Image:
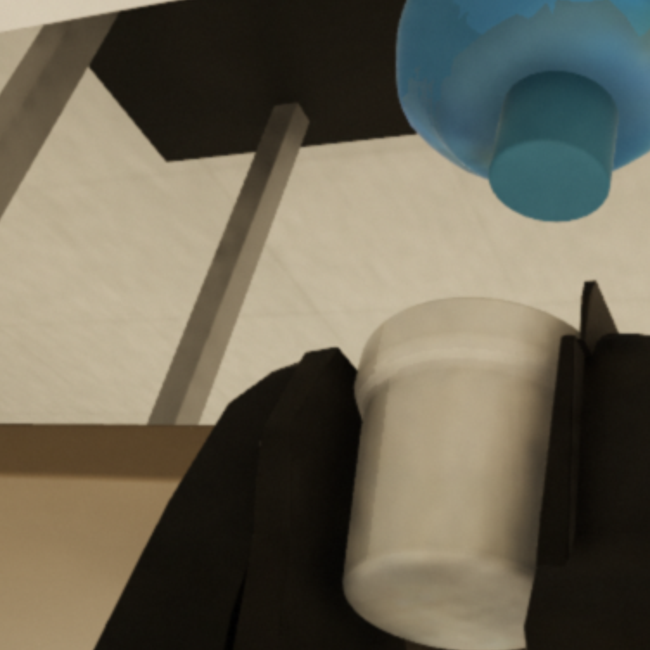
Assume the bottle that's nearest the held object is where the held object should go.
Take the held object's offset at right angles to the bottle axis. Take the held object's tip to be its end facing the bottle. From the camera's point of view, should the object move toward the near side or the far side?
Toward the far side.
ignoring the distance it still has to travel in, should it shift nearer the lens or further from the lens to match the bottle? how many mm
further from the lens, 7.4 mm
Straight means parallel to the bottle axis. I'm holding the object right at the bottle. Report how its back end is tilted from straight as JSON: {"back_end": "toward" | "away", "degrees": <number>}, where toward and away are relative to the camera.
{"back_end": "toward", "degrees": 8}
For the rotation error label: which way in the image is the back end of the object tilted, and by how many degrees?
Right, 2°
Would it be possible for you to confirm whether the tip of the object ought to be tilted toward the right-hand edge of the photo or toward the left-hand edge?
It ought to be tilted toward the right-hand edge.
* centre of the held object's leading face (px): (485, 378)
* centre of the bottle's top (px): (548, 185)
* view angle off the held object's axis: 53°
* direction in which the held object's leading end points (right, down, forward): [0.11, -0.74, 0.66]
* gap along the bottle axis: 32.6 mm
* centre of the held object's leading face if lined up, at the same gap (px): (510, 416)
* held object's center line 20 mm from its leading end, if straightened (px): (449, 575)
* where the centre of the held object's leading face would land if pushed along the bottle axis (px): (528, 140)
